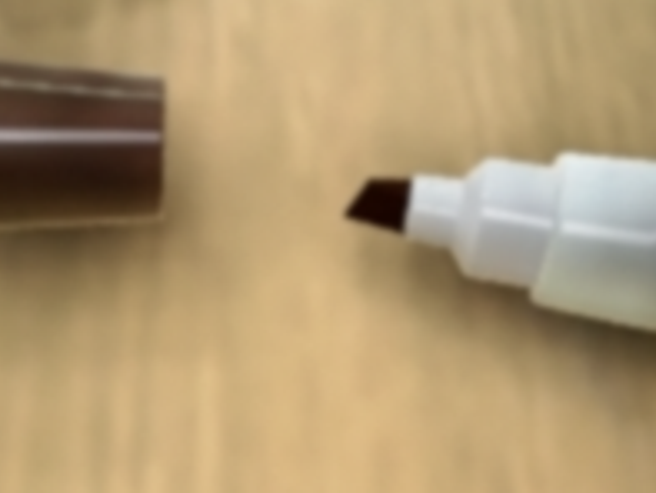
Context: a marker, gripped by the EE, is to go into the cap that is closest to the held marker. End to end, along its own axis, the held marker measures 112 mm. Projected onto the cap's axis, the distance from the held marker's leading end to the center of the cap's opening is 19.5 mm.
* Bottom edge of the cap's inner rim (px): (161, 213)
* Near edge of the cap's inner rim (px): (163, 146)
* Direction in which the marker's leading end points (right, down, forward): [-0.97, -0.17, 0.19]
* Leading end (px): (346, 200)
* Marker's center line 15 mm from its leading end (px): (490, 223)

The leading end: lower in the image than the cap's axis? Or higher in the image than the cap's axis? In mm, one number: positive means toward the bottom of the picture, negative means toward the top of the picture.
+5.2

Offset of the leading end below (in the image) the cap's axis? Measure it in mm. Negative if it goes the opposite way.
+5.2
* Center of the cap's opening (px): (163, 147)
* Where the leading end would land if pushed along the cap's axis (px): (162, 196)

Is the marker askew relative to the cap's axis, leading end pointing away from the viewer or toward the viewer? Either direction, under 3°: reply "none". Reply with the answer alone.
Away
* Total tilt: 10°
